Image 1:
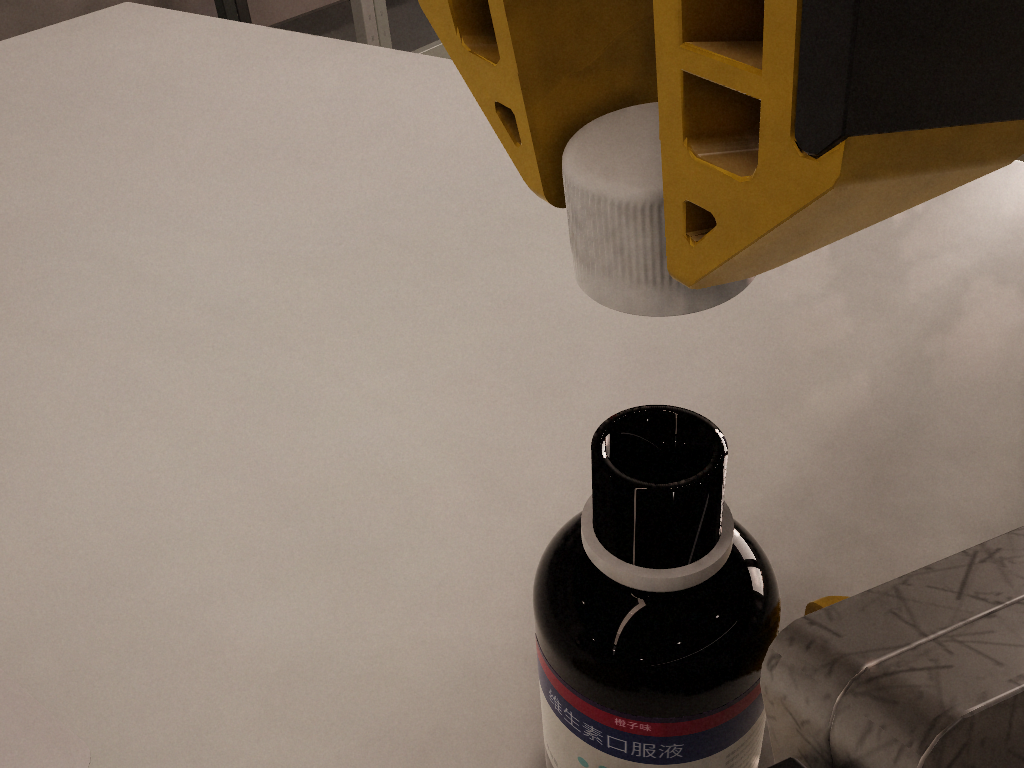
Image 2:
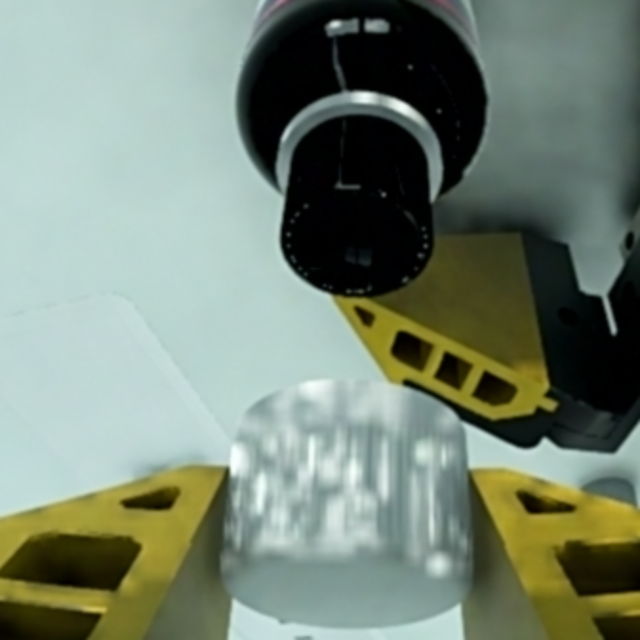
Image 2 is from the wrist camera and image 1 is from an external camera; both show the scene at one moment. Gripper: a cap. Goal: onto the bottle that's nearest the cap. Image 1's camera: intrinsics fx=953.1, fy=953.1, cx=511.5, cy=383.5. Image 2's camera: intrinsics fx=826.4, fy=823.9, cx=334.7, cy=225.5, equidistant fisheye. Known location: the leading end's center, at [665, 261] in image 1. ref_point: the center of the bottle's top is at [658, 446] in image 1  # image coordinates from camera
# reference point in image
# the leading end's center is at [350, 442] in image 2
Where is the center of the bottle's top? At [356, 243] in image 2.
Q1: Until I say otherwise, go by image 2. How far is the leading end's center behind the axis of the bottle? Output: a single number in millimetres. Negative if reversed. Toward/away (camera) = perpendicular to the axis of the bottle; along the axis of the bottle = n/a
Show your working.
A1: Image 2: leading end at [350, 442], bottle at [356, 243]
Image 1: leading end at [665, 261], bottle at [658, 446]
Let g be the gap along the axis, d the offset away from image 2's camera, and s the offset to the right in image 2
s ≈ 0.4 mm
In image 2 it looks 23.8 mm out along the axis: 0.65 g + 0.76 d = 23.8
In image 1 it looks 27.3 mm out along the axis: 0.76 g - 0.43 d - 0.49 s = 27.3
Solving: g = 36.3 mm, d = 0.3 mm
So: 0.3
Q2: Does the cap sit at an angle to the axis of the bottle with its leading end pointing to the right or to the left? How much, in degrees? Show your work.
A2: Leading end at [350, 442]
10 mm back along its center line: [348, 518]
If it were straight, that would be at [347, 514]
The difference has a component of 1.1 px to the right
At about 8.97 px/mm, that's 1.1 / 8.97 = 0.1 mm
Its back end leans asin(0.1 / 10) = 1° that way, so its leading end points to the left
So: 1° left
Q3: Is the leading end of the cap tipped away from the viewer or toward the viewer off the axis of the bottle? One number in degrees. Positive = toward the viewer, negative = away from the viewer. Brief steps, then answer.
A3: Leading end at [350, 442]
10 mm back along its center line: [348, 518]
If it were straight, that would be at [347, 514]
The difference has a component of 4.3 px away from the viewer
At about 4.42 px/mm, that's 4.3 / 4.42 = 1.0 mm
Its back end leans asin(1.0 / 10) = 6° that way, so its leading end points toward the viewer
So: 6
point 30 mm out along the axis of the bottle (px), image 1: [663, 296]
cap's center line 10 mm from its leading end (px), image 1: [662, 202]
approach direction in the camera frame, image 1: [0.07, 0.80, 0.60]
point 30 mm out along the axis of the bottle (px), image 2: [349, 400]
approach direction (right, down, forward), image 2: [0.05, -0.64, 0.77]
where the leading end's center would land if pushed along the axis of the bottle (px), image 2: [358, 244]
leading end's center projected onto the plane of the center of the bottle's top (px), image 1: [659, 447]
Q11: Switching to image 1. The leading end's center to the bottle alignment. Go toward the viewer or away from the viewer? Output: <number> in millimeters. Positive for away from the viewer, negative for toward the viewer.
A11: 0.4
